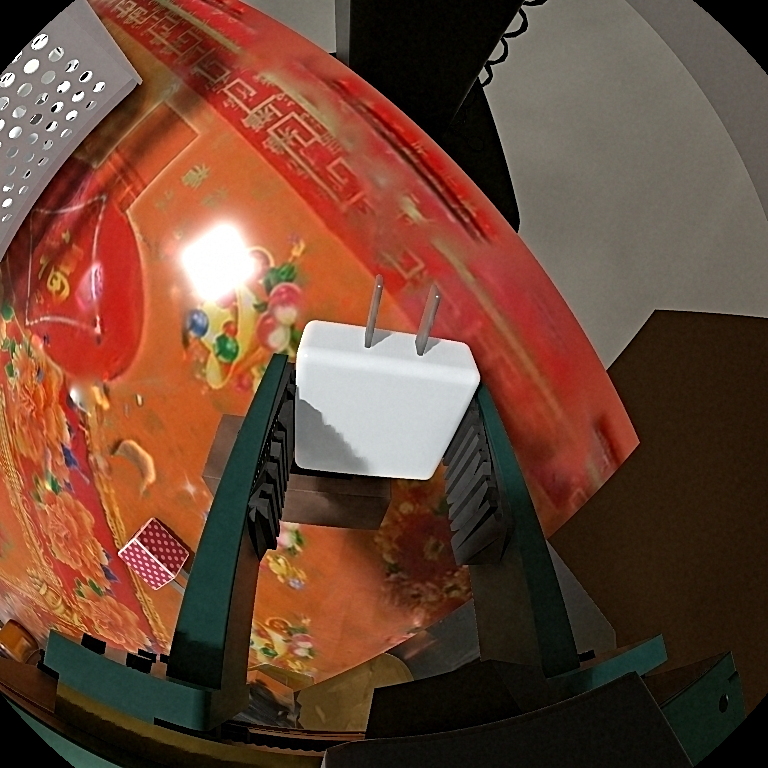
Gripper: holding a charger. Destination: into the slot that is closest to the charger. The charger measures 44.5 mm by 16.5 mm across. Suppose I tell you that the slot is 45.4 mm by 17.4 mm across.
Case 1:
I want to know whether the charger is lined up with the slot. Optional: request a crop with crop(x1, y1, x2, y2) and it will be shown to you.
crop(120, 210, 560, 650)
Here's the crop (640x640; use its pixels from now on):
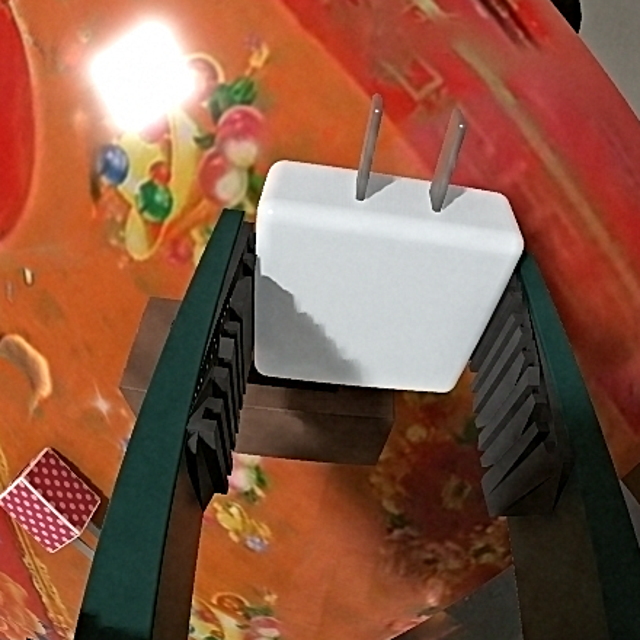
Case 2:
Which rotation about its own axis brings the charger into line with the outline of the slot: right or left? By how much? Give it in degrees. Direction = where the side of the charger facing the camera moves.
0.6 degrees left
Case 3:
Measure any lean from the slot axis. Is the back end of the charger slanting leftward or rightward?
It slants rightward.
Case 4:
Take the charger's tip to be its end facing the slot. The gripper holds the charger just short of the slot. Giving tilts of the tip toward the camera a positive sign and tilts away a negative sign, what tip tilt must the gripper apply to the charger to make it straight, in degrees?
-4.7°
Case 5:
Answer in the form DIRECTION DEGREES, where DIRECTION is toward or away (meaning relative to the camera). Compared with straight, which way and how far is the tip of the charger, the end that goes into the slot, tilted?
toward 4.7
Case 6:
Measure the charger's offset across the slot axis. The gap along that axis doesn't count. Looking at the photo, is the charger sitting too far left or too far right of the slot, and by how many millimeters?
Too far right, 24 mm
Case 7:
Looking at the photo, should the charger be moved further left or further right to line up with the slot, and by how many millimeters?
Further left, 24 mm
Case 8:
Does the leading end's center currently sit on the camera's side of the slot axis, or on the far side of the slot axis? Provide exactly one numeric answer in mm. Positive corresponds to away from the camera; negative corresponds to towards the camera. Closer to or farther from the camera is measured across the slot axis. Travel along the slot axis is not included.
-6
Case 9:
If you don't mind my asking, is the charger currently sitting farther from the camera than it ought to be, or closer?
closer
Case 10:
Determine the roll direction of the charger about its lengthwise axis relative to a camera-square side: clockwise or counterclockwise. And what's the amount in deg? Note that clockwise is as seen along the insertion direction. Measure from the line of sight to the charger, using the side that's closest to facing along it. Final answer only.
10.8 degrees counterclockwise
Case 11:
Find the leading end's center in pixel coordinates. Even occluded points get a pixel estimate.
(355, 361)
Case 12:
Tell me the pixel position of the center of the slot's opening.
(254, 352)
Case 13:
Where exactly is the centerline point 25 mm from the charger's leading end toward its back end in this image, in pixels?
(375, 283)
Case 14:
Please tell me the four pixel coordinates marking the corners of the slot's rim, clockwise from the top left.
(175, 313), (347, 333), (344, 393), (157, 370)
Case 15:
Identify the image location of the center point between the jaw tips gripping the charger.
(372, 279)
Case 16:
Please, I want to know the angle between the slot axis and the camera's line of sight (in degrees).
32.7
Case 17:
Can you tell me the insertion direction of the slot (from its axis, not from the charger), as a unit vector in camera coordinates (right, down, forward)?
[-0.16, 0.70, 0.70]
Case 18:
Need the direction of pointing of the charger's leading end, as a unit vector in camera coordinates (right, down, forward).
[-0.19, 0.75, 0.64]
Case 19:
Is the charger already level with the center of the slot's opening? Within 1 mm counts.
no
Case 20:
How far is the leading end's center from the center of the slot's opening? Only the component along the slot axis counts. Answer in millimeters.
8 mm
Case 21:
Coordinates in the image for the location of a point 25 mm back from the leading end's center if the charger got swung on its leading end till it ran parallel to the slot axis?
(370, 291)
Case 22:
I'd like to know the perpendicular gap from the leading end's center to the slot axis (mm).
25
